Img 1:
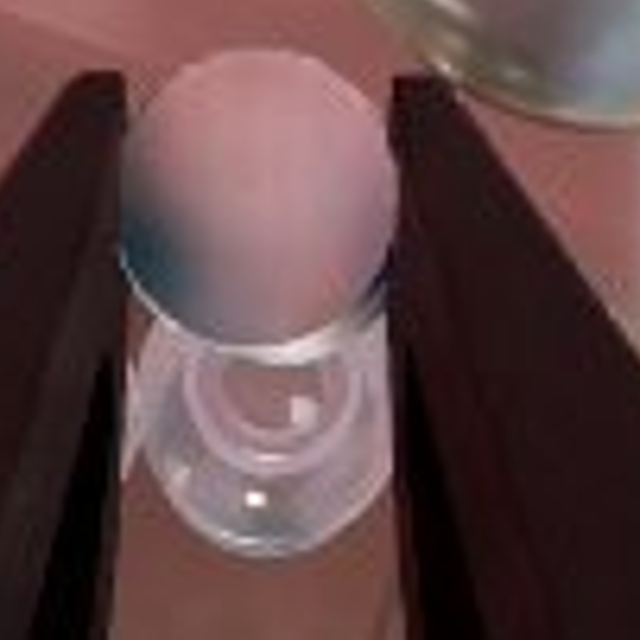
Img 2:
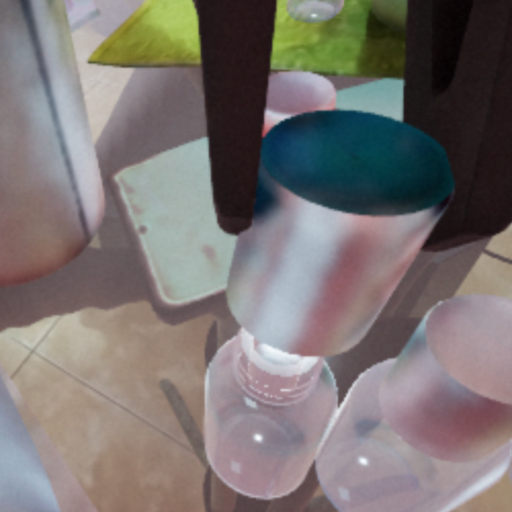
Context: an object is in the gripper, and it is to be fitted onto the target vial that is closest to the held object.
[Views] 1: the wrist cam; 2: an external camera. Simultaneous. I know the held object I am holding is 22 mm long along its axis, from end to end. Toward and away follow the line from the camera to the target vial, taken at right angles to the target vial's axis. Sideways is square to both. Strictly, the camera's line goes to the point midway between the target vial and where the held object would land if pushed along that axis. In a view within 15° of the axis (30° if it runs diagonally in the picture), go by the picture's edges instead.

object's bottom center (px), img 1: [283, 231]
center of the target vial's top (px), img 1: [273, 371]
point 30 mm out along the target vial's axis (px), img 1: [280, 316]
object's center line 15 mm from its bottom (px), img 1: [263, 207]
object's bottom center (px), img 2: [295, 298]
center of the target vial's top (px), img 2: [279, 342]
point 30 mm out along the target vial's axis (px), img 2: [309, 218]
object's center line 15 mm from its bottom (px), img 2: [331, 209]
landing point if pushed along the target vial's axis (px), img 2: [275, 377]
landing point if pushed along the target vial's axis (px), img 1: [278, 283]
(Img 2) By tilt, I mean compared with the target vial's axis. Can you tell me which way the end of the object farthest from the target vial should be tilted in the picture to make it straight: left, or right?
Left
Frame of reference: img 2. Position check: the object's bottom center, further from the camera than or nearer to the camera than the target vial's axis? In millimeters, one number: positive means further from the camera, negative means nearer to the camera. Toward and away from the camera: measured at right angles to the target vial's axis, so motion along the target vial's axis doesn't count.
-6.4
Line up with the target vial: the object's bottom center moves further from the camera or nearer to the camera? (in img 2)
further
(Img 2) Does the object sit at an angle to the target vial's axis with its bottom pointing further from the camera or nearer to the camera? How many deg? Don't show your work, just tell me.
5° nearer
